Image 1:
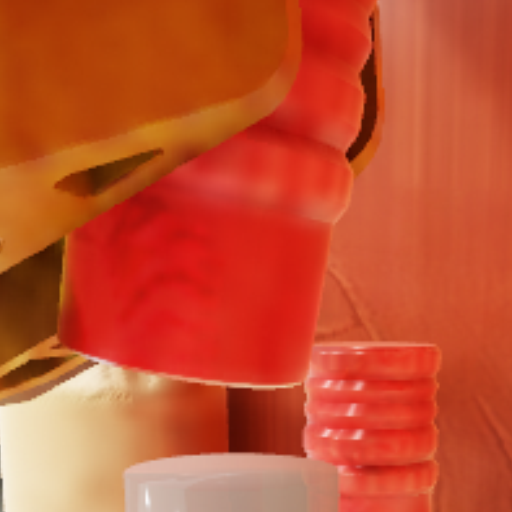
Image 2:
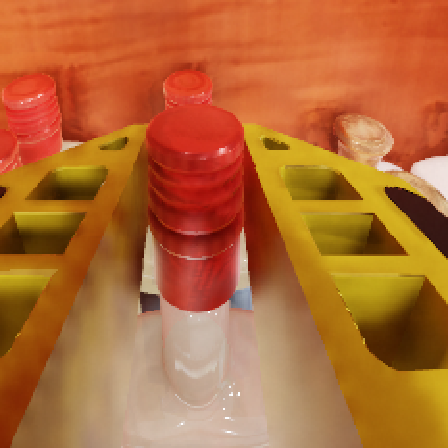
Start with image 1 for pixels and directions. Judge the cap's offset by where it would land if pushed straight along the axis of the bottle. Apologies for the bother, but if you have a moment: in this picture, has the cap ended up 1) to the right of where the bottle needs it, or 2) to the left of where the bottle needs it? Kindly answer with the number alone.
2
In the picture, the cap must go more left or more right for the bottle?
More right
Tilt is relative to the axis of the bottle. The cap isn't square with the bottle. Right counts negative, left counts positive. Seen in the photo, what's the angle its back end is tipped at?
-10°
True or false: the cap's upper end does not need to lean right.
true
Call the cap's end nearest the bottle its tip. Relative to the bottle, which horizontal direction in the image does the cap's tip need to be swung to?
Right
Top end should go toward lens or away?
away
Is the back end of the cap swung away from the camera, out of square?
No
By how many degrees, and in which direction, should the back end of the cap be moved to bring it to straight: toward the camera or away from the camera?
5°, away from the camera
